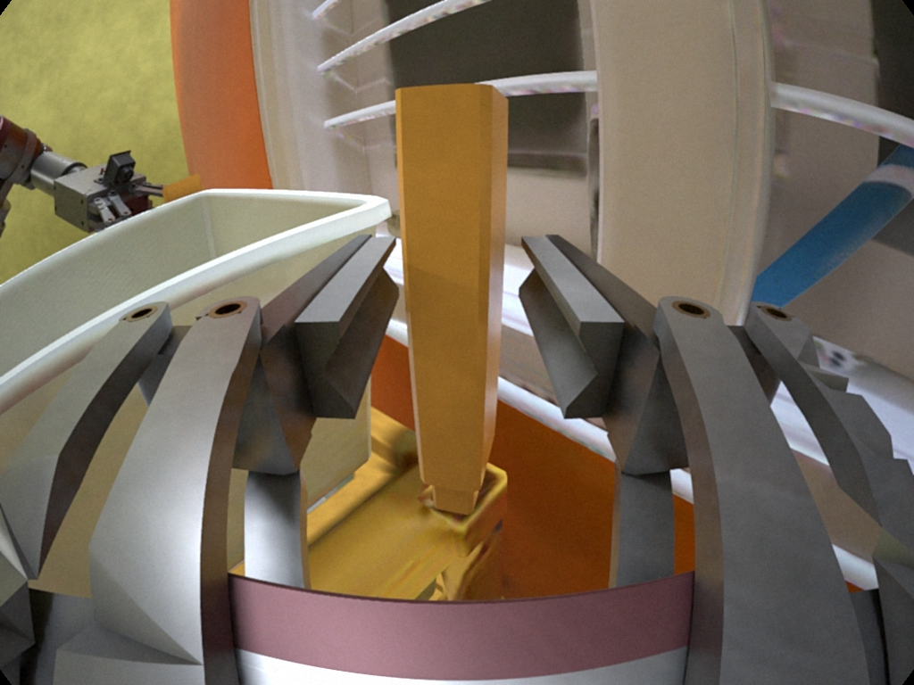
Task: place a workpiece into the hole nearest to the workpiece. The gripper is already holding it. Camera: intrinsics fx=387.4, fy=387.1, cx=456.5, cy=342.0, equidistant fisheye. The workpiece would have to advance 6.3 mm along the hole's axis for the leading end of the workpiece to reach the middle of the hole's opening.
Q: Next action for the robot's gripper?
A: Tilt the workpiece's top 5 degrees left, pivoting on its lower end. Roll it 26 degrees clockwise, as seen from its top. Shift the workpiece 1.0 mm right and 5.0 mm away from the camera. Then slide it straight in.
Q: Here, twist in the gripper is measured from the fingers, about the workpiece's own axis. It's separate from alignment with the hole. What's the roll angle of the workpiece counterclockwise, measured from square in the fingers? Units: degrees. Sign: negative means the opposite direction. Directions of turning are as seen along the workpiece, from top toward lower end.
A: -14
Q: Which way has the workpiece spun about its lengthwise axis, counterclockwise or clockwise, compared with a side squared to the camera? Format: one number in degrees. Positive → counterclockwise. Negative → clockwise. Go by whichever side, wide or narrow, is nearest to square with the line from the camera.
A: -14
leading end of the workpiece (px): (459, 487)
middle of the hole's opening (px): (462, 487)
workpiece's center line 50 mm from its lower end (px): (459, 392)
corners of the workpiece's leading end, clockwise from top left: (449, 462), (484, 468), (472, 515), (432, 507)
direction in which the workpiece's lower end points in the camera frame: [0.01, 0.87, 0.49]
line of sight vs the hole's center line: 38 degrees
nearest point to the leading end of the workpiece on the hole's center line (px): (460, 478)
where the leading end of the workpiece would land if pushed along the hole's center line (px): (460, 496)
